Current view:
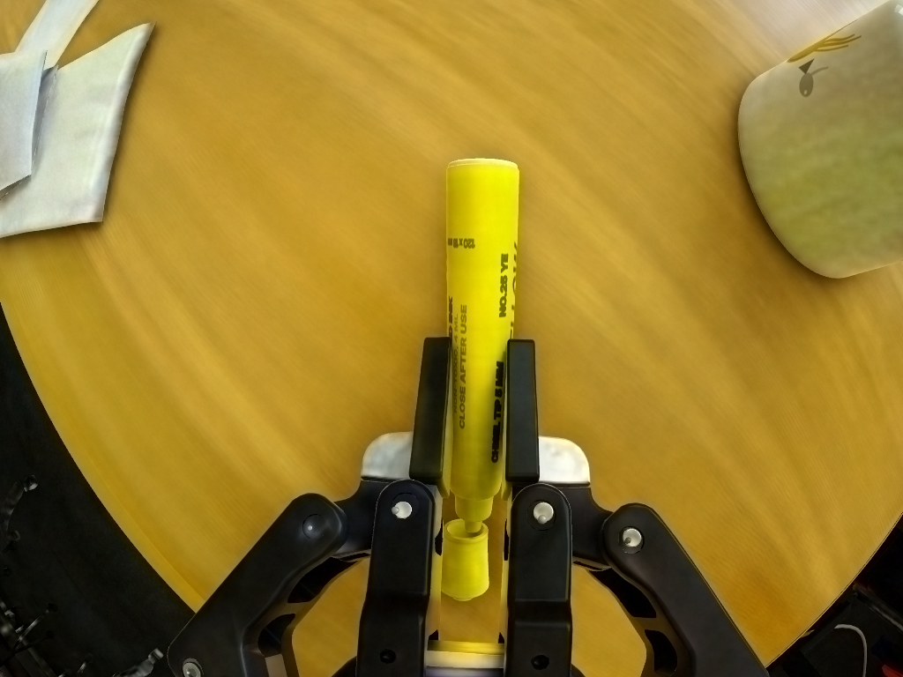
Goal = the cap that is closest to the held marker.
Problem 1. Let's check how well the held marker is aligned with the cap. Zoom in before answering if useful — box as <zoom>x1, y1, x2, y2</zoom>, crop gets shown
<zoom>400, 400, 540, 540</zoom>
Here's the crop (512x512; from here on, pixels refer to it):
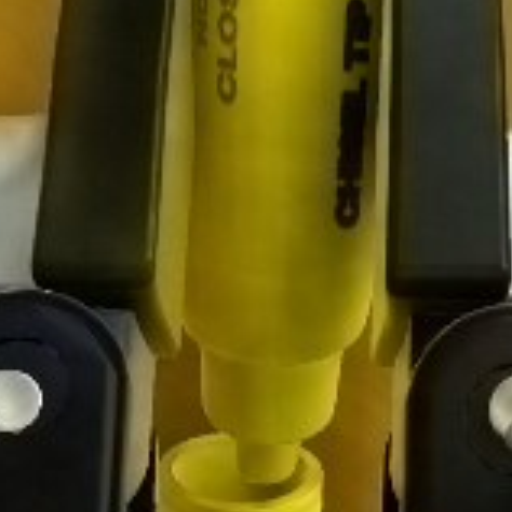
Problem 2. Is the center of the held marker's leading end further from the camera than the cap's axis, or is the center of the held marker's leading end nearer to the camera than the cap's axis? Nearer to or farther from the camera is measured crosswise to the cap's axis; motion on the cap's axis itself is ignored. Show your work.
Leading end at (264, 482), cap at (240, 469)
Gap along the axis ≈ 1.7 mm
Pushed straight in, it lands at (264, 498)
Its miss has a component of 27.9 px nearer to the camera
Scale that way ≈ 5.36 px/mm
Offset = 27.9 / 5.36 = 5.2 mm
=> nearer
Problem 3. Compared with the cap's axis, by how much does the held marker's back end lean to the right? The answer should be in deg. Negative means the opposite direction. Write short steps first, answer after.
Leading end at (264, 482)
30 mm back along its center line: (277, 203)
If it were straight, that would be at (278, 174)
The difference has a component of 0.5 px to the left
At about 12.3 px/mm, that's 0.5 / 12.3 = 0.0 mm
Its back end leans asin(0.0 / 30) = 0° that way
=> 0
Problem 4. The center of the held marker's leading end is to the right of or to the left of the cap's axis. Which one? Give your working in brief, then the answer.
Leading end at (264, 482), cap at (240, 469)
Gap along the axis ≈ 1.7 mm
Pushed straight in, it lands at (264, 498)
Its miss has a component of 25.3 px to the right
Scale that way ≈ 11.0 px/mm
Offset = 25.3 / 11.0 = 2.3 mm
=> right
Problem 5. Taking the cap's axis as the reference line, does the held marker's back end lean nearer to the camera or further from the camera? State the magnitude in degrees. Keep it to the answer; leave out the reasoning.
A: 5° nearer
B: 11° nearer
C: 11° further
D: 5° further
B
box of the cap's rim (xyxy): [172, 438, 306, 502]
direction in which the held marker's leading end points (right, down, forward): [-0.01, 0.97, 0.25]
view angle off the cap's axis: 60°
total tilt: 11°
